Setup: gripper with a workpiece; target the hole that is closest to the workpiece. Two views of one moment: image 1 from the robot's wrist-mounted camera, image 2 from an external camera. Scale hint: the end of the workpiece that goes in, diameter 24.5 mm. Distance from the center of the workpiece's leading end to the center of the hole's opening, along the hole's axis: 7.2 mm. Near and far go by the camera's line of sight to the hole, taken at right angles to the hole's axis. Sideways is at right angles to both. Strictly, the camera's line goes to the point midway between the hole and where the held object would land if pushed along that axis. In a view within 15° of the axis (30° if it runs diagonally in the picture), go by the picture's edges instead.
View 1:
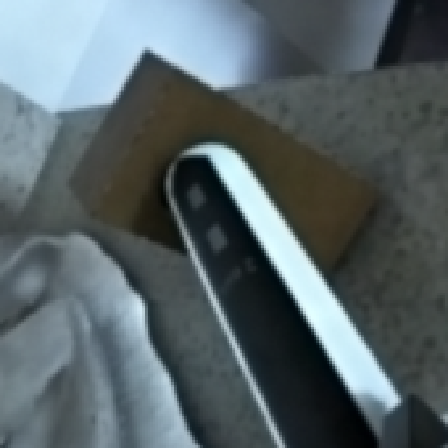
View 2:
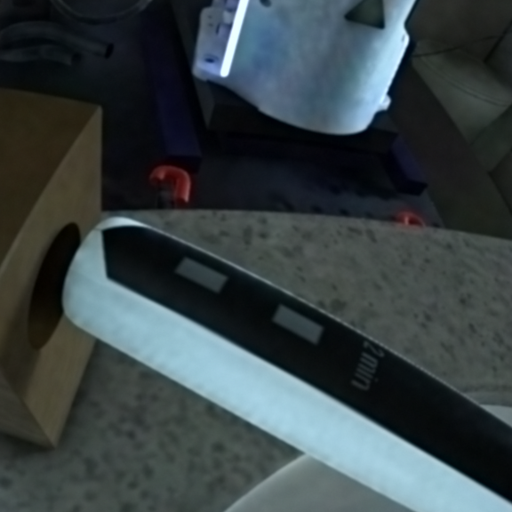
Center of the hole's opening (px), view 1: (202, 184)
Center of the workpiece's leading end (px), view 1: (204, 176)
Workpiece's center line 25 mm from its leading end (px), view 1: (230, 225)
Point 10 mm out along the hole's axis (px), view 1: (217, 197)
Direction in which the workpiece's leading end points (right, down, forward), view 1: [-0.28, -0.52, 0.81]
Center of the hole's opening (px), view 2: (55, 286)
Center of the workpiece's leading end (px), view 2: (92, 267)
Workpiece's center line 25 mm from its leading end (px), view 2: (204, 321)
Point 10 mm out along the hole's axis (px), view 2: (100, 299)
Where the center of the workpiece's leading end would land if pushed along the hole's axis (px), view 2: (59, 258)
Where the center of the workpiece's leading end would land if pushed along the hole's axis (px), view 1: (193, 167)

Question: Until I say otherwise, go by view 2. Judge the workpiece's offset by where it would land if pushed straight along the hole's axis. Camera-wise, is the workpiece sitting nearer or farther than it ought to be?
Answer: nearer

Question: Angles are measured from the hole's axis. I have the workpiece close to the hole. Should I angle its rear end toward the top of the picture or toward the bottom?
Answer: Top

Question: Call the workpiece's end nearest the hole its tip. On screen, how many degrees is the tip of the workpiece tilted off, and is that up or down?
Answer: 8°, up

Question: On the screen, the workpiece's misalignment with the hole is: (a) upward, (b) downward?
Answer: (a) upward

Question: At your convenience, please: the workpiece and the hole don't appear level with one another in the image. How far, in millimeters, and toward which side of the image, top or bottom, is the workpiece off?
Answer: Toward the top, 6 mm

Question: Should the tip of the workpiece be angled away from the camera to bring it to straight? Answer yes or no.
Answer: no

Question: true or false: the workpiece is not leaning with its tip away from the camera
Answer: false

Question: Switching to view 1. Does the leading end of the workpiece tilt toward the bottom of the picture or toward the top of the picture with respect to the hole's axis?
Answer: Up

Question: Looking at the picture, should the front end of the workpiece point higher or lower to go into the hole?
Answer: lower
